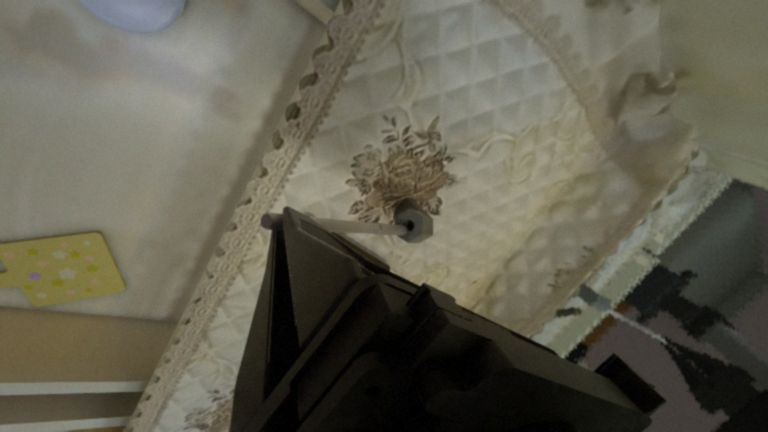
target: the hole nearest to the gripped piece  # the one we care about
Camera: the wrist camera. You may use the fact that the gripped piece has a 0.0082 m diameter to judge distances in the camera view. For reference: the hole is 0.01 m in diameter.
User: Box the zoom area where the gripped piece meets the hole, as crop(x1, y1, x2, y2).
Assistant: crop(360, 170, 460, 270)
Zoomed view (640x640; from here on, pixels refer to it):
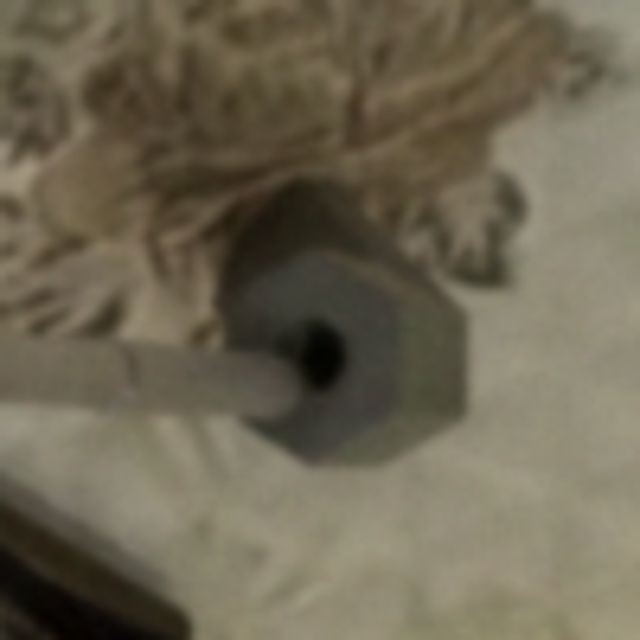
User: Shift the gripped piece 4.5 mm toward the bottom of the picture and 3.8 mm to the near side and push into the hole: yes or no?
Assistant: No. That move goes the wrong way. Shift the gripped piece 4.5 mm toward the top of the picture and 3.8 mm to the near side. Then push it straight in.
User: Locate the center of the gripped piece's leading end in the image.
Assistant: (270, 386)
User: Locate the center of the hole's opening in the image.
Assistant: (308, 356)
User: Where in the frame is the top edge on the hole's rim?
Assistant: (312, 317)
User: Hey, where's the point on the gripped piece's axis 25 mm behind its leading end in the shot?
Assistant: (194, 381)
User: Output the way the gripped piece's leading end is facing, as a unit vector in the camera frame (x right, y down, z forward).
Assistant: [0.41, 0.07, 0.91]
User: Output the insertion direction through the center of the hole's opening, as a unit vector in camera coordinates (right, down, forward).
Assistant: [0.42, 0.07, 0.91]
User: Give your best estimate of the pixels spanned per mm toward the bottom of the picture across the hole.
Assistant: 7.7
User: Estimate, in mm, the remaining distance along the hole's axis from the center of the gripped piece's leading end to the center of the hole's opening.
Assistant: 2.6 mm
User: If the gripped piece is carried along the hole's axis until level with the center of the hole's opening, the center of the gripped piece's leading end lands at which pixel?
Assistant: (277, 387)
